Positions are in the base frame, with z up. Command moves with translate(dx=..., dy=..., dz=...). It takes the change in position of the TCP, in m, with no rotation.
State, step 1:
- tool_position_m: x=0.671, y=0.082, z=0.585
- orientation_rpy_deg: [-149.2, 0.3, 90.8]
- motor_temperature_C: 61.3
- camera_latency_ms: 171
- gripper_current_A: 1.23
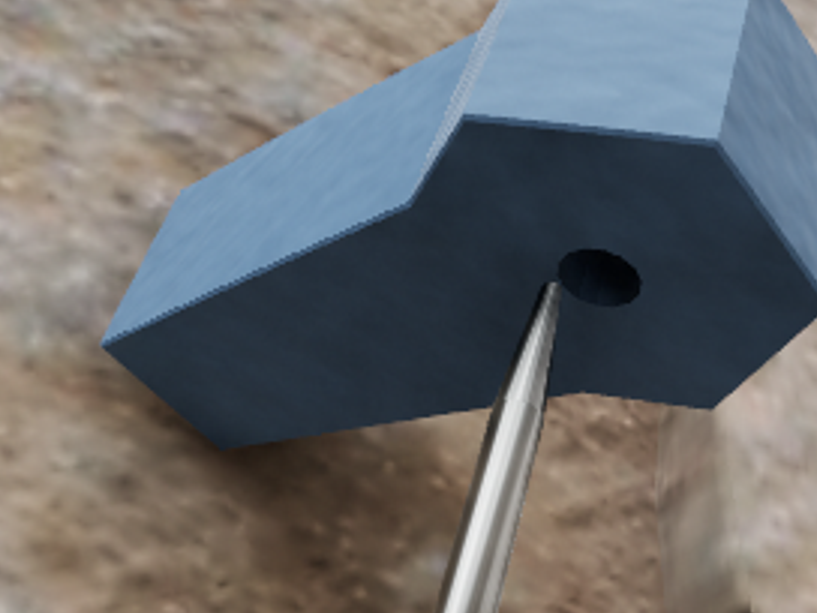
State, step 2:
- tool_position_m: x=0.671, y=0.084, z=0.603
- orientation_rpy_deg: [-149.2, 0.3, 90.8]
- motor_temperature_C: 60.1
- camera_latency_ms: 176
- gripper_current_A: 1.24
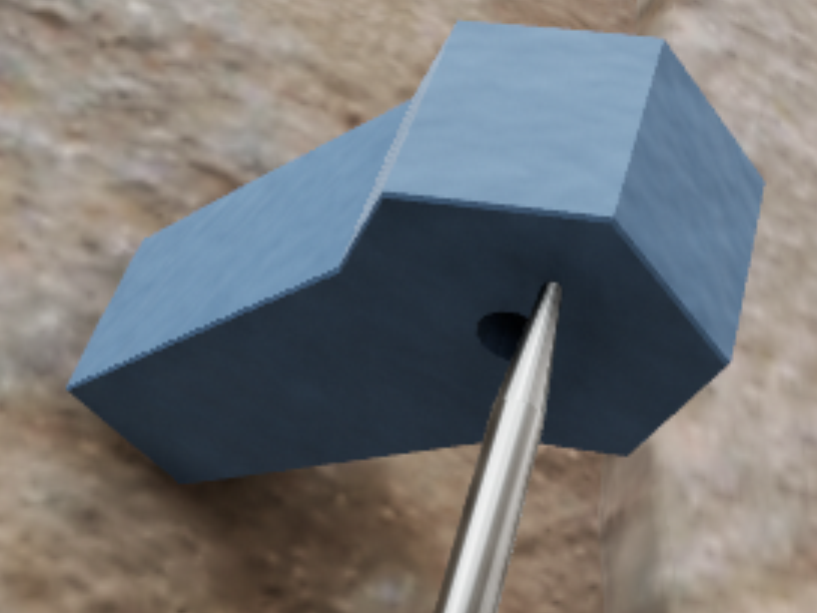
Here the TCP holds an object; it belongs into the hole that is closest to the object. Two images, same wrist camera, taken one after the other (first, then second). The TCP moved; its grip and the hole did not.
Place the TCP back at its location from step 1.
translate(dx=0.000, dy=-0.002, dz=-0.018)

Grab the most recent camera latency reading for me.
176 ms

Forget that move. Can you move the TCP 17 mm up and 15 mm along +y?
translate(dx=0.000, dy=0.015, dz=0.017)
